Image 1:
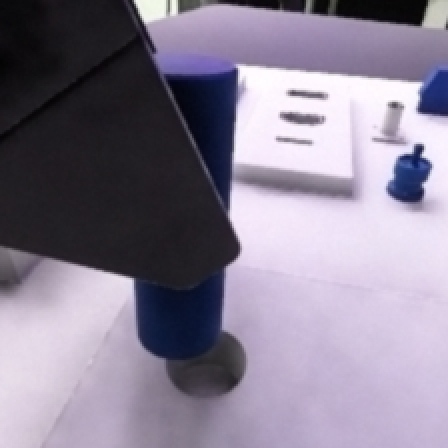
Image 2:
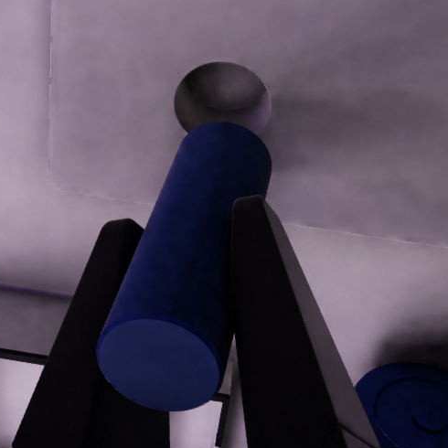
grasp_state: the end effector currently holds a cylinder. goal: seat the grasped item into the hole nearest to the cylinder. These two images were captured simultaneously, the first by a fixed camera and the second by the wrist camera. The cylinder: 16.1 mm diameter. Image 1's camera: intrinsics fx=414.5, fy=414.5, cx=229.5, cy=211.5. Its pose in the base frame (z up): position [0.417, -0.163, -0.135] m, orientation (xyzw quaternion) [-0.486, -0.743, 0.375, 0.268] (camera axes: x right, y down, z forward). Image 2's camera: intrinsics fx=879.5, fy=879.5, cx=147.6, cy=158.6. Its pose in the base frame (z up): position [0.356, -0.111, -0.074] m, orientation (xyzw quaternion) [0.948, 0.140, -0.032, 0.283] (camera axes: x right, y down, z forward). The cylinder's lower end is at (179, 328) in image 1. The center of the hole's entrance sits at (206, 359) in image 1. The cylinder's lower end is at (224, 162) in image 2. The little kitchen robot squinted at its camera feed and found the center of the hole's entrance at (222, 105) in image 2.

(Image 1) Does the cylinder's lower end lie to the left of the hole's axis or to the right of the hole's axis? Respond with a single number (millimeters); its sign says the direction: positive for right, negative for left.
-5.1
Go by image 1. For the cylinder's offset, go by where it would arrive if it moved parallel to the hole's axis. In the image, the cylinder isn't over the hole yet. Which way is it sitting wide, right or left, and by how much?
Left, 5.1 mm
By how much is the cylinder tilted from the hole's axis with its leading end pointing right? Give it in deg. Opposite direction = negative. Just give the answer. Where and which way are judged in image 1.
-2.1
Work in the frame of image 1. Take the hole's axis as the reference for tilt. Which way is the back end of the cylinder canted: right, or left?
It's canted right.
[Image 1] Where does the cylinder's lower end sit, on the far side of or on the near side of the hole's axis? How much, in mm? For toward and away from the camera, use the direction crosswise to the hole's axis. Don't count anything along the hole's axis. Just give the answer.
Near side, 0.1 mm
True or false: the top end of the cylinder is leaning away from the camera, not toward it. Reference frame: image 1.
True
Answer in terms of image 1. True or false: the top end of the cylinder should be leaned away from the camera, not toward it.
False
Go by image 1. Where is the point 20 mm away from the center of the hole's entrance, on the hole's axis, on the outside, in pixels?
(206, 292)
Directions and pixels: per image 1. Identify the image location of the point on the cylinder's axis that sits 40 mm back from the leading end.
(179, 128)
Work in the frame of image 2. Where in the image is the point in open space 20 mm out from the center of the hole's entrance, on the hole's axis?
(213, 166)
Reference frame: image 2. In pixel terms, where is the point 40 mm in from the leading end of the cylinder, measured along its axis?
(174, 317)
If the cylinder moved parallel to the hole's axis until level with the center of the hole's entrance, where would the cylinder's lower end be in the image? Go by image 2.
(228, 130)
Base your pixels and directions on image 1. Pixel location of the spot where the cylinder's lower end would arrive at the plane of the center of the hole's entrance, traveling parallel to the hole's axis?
(181, 361)
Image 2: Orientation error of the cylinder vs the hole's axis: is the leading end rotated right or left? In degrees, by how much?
Right, 5.7°
